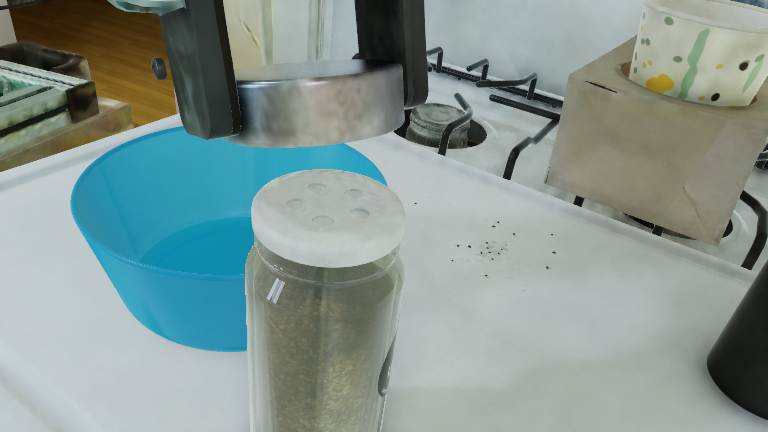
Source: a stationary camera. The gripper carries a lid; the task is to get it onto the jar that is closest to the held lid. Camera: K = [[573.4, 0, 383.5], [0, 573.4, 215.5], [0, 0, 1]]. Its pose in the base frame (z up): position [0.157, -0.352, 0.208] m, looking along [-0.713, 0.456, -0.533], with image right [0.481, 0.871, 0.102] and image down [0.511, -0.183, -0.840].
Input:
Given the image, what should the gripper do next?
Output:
Swing the lid's back end 8° to the right and 13° toward the viewer, pivoting on its leading end. Shift the lid 5.0 mm to the right and 7.2 mm toward the viewer. Then slide it straight on.

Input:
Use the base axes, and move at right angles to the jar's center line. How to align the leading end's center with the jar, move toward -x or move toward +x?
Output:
+x

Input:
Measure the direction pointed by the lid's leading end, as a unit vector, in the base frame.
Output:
[0.26, 0.03, -0.96]

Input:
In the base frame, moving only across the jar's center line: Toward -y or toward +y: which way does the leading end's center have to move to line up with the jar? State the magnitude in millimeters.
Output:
+y, 1.5 mm

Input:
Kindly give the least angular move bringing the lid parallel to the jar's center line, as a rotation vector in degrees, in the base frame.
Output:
[-2, 15, 0]

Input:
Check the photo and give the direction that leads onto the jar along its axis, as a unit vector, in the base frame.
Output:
[0.00, 0.00, -1.00]
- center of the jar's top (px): (330, 203)
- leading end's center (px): (313, 127)
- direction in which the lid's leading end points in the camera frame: [0.05, 0.94, 0.34]
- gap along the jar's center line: 17.1 mm
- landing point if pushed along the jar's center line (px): (311, 187)
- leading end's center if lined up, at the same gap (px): (333, 141)
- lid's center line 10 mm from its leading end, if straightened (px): (315, 88)
